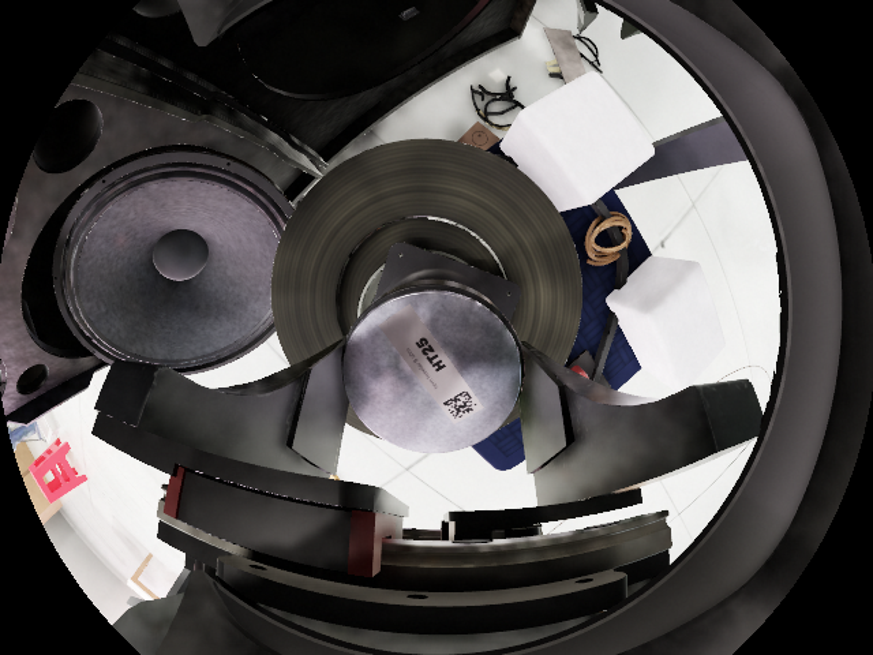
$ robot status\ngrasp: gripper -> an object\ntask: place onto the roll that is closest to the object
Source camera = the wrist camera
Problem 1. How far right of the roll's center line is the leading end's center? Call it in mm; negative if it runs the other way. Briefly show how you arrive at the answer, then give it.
Leading end at (436, 325), roll at (421, 306)
Gap along the axis ≈ 1.3 mm
Pushed straight on, it lands at (436, 324)
Its miss has a component of 14.7 px right
Scale that way ≈ 1.46 px/mm
Offset = 14.7 / 1.46 = 10.1 mm
Final answer: 10.1
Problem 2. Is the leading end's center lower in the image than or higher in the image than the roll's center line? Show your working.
Leading end at (436, 325), roll at (421, 306)
Gap along the axis ≈ 1.3 mm
Pushed straight on, it lands at (436, 324)
Its miss has a component of 17.8 px down in the image
Scale that way ≈ 1.43 px/mm
Offset = 17.8 / 1.43 = 12.4 mm
Final answer: Lower
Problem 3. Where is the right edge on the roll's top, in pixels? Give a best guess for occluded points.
(582, 308)
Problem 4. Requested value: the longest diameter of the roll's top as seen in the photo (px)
313
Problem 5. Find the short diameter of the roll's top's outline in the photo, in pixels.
307
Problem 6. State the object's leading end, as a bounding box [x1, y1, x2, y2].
[357, 239, 522, 399]
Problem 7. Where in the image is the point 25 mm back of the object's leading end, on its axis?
(435, 336)
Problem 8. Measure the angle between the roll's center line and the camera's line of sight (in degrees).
12
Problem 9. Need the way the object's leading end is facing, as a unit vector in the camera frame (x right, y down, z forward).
[0.03, -0.28, 0.96]
